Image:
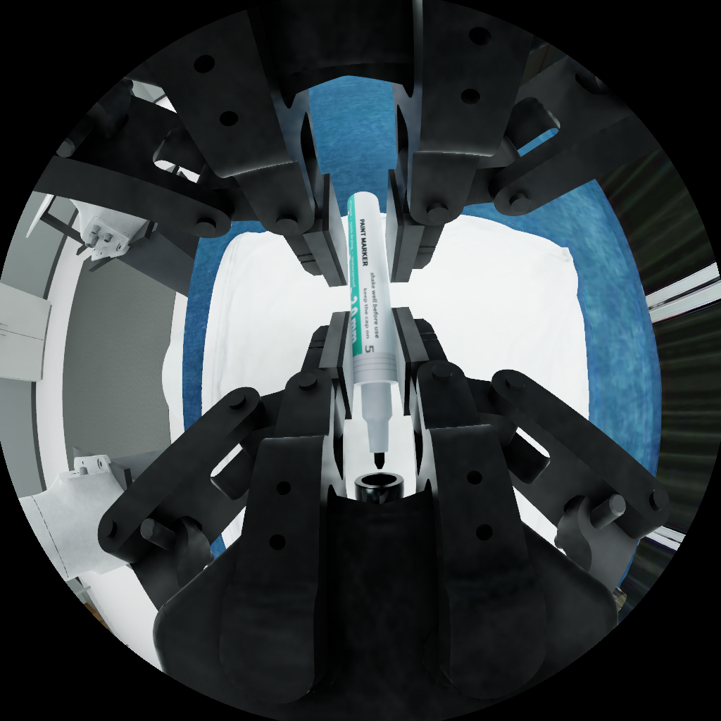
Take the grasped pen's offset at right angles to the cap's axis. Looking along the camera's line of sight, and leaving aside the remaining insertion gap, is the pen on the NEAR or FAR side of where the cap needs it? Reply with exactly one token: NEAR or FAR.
FAR

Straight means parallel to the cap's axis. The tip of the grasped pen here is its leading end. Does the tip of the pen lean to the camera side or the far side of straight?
It leans to the camera side, by 6°.

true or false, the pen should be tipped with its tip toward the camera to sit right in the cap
false

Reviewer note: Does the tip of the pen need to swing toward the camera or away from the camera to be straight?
The tip needs to swing 6° away from the camera.
